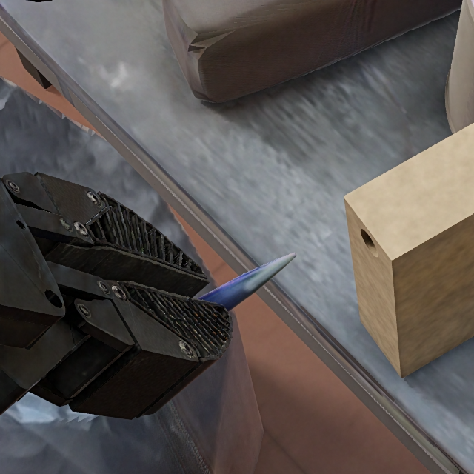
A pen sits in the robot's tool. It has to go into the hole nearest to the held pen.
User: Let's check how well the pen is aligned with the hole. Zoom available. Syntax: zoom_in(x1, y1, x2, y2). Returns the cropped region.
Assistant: zoom_in(230, 120, 450, 340)
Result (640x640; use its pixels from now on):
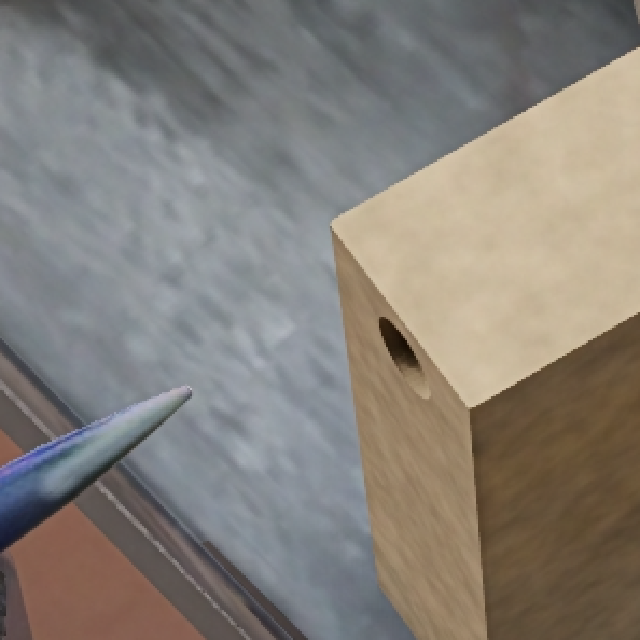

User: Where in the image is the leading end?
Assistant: (190, 389)

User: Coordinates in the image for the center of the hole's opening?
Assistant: (404, 358)

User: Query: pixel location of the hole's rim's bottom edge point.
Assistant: (427, 399)

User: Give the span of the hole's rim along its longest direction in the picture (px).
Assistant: 94 px

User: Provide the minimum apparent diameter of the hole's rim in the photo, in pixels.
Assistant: 22 px

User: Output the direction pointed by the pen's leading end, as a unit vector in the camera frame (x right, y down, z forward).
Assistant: [0.85, -0.53, 0.06]

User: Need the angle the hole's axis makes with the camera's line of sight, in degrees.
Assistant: 77°

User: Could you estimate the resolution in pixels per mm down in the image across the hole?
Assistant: 9.2

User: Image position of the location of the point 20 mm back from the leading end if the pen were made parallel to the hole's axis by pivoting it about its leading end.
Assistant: (32, 479)

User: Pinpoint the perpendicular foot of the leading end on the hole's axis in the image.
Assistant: (236, 453)

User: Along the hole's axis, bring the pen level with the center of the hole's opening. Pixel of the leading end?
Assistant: (355, 295)

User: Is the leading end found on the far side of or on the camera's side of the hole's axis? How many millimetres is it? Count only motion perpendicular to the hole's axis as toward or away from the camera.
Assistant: far side, 5.2 mm

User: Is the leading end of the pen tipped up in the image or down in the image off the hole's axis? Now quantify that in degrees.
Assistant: up, 2°

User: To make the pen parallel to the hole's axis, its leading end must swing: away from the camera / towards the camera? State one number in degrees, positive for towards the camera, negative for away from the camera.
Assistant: -5
